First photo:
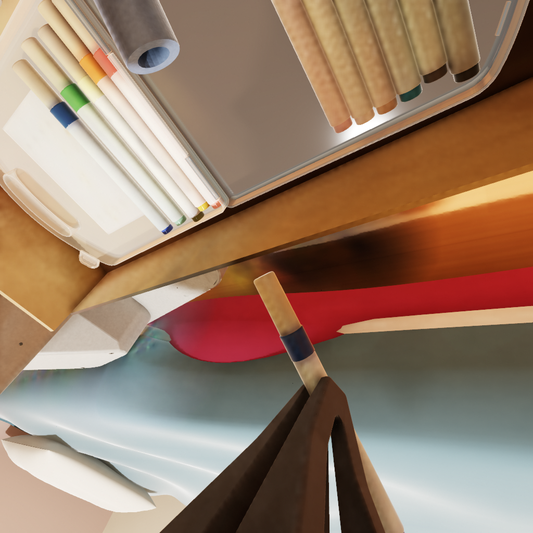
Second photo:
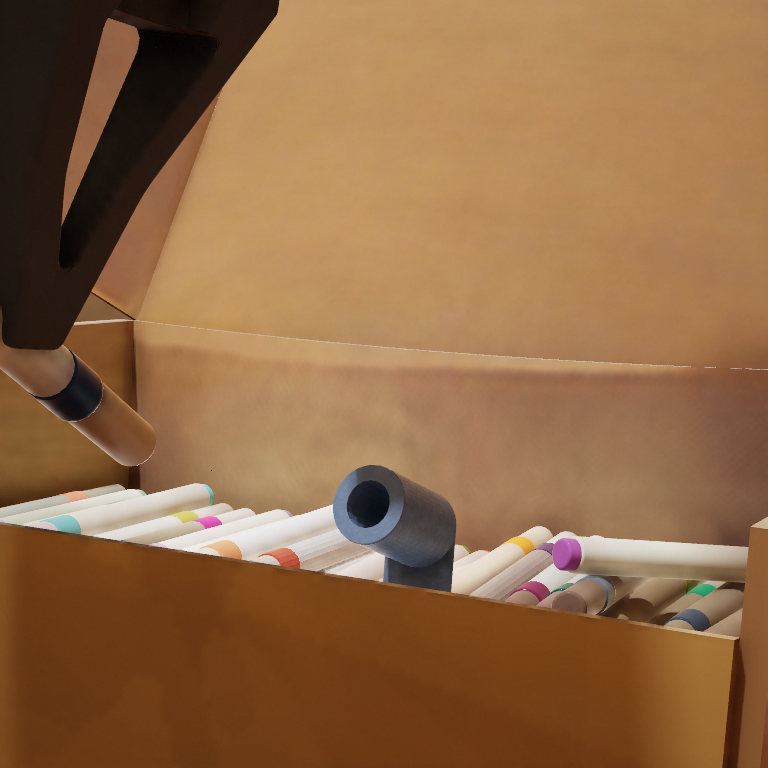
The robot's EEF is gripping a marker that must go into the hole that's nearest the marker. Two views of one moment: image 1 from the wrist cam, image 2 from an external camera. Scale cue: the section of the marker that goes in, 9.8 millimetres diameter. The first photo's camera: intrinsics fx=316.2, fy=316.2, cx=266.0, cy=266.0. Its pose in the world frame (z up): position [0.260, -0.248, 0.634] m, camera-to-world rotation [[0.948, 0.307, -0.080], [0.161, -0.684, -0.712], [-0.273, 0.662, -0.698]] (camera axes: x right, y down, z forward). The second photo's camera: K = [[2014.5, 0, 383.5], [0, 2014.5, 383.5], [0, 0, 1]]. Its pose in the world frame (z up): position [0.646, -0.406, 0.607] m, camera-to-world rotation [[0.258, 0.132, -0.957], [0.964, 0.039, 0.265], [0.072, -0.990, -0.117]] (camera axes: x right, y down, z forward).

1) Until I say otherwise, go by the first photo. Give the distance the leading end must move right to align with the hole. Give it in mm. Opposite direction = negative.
-1.8
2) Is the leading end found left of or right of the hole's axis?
Right
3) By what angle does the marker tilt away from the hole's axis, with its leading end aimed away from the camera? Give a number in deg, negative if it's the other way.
11
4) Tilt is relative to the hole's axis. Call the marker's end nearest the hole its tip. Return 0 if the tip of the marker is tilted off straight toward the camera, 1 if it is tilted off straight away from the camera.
1
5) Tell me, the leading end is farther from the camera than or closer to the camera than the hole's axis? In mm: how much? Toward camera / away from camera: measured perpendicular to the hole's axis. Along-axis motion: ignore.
Farther, 9.0 mm
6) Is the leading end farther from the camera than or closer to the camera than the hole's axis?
Farther
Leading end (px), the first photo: (262,275)
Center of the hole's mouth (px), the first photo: (154,57)
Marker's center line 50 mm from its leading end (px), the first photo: (315,380)
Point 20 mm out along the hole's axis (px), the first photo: (181,115)
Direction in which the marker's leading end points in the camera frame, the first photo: [-0.45, -0.89, -0.01]
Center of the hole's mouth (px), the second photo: (368,504)
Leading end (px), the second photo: (135,445)
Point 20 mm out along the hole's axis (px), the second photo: (326,484)
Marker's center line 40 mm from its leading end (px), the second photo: (44,366)
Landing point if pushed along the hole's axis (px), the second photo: (345,535)
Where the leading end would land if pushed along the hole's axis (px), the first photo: (164,67)
